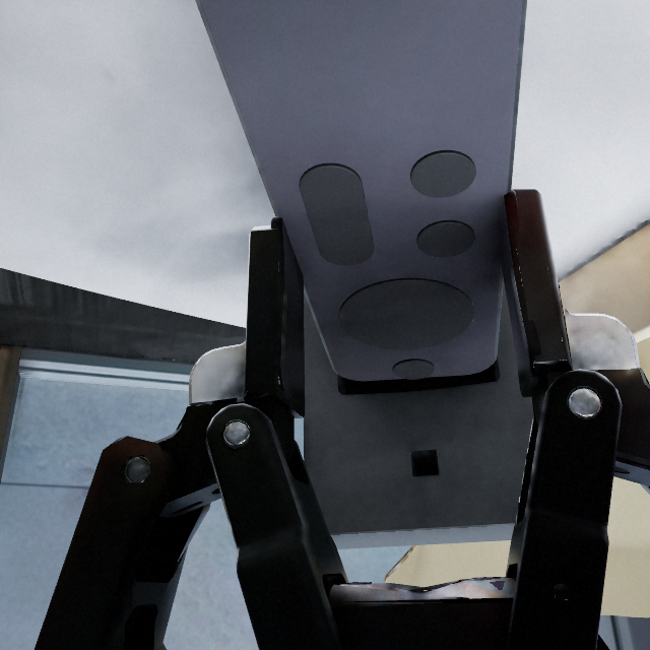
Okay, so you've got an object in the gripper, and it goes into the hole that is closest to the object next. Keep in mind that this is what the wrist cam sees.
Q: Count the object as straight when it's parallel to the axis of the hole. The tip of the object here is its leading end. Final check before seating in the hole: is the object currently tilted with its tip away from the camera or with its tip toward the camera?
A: It is tilted with its tip 4° toward the camera.
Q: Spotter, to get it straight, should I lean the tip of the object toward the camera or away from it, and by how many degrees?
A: Away from the camera, 4°
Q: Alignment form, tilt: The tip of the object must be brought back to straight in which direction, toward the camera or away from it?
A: The tip must be brought back 4° away from the camera.
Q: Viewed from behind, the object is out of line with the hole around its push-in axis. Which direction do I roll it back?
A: Counterclockwise
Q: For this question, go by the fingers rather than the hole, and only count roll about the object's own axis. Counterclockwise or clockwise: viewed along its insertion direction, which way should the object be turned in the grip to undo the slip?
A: It should be turned counterclockwise in the grip.
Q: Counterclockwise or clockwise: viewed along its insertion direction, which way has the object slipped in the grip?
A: It has slipped clockwise in the grip.
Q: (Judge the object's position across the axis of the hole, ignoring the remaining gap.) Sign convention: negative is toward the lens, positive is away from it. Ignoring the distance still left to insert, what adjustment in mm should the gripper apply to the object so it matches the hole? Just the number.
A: -1
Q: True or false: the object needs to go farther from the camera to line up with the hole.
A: False
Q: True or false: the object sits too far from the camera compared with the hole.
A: True
